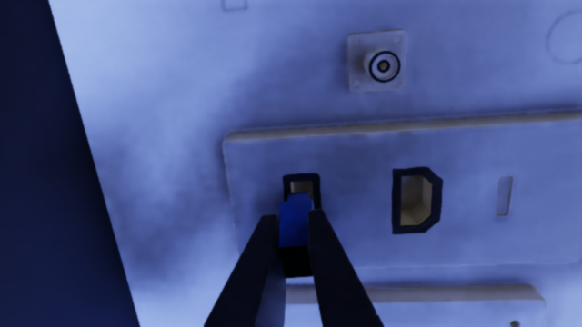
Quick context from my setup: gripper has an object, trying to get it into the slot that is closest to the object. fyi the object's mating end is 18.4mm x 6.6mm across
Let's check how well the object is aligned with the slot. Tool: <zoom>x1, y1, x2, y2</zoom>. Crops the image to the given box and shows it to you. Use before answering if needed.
<zoom>190, 130, 350, 290</zoom>
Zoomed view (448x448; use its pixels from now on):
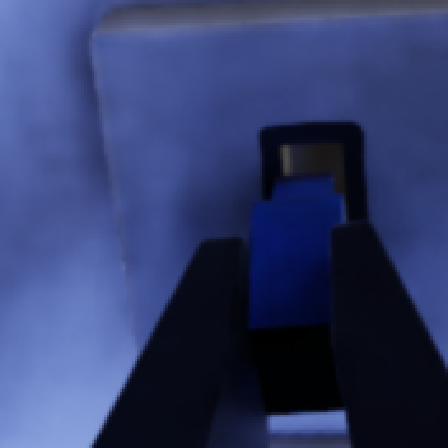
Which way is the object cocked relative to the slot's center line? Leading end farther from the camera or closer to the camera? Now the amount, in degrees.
Farther, 1.0°
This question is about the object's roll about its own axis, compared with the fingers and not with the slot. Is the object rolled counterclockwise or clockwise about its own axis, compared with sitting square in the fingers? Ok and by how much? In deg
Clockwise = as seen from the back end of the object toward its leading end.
Clockwise, 1.5°
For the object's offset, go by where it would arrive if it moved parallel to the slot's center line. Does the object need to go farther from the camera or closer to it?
Closer to the camera, by 1.9 mm.
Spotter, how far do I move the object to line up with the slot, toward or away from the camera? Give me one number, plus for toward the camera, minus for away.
+1.9 mm
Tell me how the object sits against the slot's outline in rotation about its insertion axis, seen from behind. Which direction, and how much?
Counterclockwise, 3.4 degrees
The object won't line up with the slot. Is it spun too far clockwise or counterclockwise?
It's spun 3.4° too far counterclockwise.
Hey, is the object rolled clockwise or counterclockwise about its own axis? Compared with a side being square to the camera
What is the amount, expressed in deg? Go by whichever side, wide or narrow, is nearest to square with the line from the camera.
Counterclockwise, 12.4°
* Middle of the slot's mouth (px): (316, 217)
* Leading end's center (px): (314, 244)
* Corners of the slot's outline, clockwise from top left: (279, 144), (343, 141), (352, 287), (292, 289)
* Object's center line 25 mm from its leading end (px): (303, 366)
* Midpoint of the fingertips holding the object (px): (286, 259)
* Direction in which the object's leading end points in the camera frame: [0.07, -0.33, 0.94]
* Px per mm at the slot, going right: 8.3
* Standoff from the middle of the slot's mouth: 3.2 mm
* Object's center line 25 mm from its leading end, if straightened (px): (302, 370)
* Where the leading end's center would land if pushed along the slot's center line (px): (315, 231)
